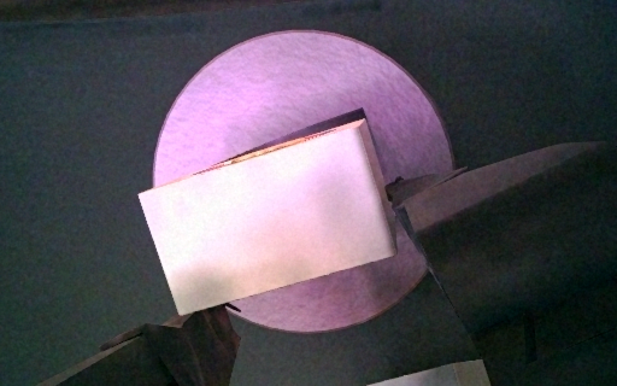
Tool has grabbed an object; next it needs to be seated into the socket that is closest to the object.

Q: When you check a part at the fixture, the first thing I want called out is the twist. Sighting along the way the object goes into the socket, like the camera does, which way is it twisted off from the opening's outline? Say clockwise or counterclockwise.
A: clockwise
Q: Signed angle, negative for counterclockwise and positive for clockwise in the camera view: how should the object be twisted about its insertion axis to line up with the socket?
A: -4°
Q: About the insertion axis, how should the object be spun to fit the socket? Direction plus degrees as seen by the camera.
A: CCW 4°
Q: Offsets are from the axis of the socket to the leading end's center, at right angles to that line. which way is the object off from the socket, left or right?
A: right
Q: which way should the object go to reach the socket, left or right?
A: left
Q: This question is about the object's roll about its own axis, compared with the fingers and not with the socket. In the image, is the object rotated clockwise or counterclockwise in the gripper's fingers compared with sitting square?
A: clockwise
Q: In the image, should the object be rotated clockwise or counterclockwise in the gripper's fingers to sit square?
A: counterclockwise
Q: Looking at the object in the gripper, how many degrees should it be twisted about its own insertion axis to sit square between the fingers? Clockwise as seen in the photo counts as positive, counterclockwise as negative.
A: -8°
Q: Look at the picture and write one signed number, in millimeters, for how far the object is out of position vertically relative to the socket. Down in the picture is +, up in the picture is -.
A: -1 mm
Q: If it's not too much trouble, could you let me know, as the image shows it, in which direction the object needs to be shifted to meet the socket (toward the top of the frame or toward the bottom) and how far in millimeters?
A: Toward the bottom of the frame, 1 mm
